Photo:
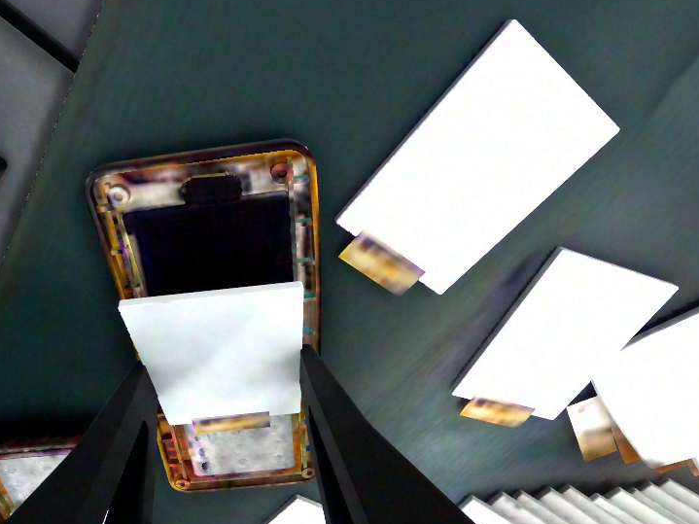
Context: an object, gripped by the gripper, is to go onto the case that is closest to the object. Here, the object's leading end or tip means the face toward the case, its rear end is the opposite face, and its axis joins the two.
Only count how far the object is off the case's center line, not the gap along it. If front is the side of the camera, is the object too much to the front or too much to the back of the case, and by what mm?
Too much to the front, 7.1 mm.
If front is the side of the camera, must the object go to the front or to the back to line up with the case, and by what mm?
To the back, 7.1 mm.
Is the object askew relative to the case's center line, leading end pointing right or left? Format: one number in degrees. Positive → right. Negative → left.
-1
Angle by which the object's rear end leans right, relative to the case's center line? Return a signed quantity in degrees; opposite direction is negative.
1
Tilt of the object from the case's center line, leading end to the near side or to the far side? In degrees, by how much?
near side, 15°
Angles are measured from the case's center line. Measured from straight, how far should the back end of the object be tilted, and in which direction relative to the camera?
15°, toward the camera
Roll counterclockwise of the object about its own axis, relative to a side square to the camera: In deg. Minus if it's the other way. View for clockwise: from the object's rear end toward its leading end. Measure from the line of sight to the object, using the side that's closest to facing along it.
5
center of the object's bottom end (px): [224, 361]
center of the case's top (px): [228, 359]
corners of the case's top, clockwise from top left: [74, 168], [318, 137], [326, 481], [172, 496]
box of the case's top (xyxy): [74, 137, 326, 496]
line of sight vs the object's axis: 57°
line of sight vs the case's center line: 42°
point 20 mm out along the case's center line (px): [230, 413]
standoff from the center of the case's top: 8.7 mm
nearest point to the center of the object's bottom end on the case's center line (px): [229, 381]
